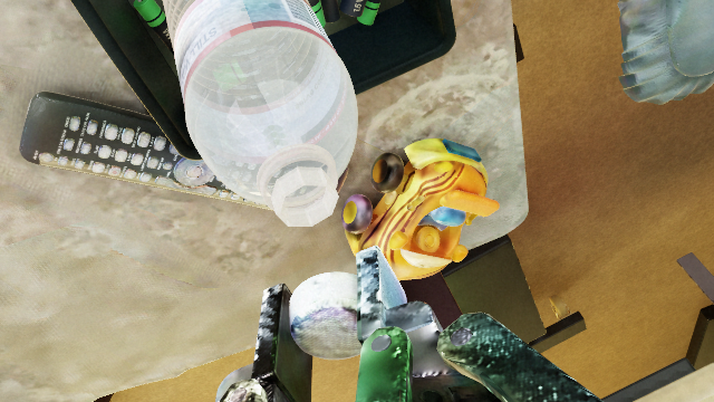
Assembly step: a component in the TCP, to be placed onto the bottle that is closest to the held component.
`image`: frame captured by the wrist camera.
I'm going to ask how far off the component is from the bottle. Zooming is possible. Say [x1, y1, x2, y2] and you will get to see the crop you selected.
[210, 130, 470, 390]
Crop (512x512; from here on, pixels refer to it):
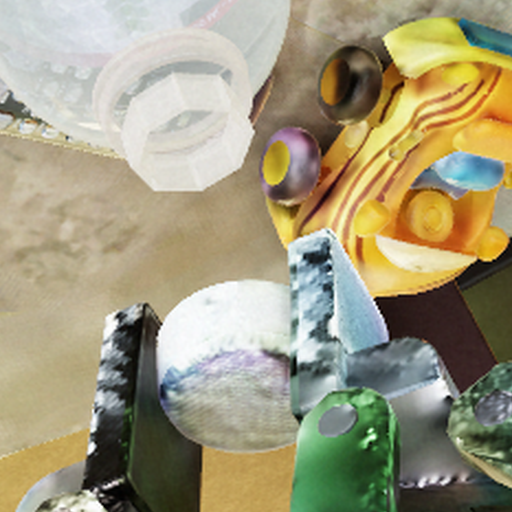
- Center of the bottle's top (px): (192, 149)
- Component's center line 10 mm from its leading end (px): (249, 395)
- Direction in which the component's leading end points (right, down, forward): [-0.06, -0.61, 0.79]
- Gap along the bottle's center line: 39 mm
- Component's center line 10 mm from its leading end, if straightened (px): (266, 398)
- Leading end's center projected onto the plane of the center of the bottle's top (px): (182, 162)

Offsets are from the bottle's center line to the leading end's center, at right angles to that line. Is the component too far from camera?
Yes

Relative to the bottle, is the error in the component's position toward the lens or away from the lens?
Away from the lens

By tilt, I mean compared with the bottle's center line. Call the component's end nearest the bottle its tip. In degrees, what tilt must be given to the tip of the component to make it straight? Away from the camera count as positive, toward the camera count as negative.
-10°

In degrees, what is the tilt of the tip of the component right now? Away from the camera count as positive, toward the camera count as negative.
+10°

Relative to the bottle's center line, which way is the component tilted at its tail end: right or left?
Left

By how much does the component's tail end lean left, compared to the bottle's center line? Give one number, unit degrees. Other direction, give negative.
12
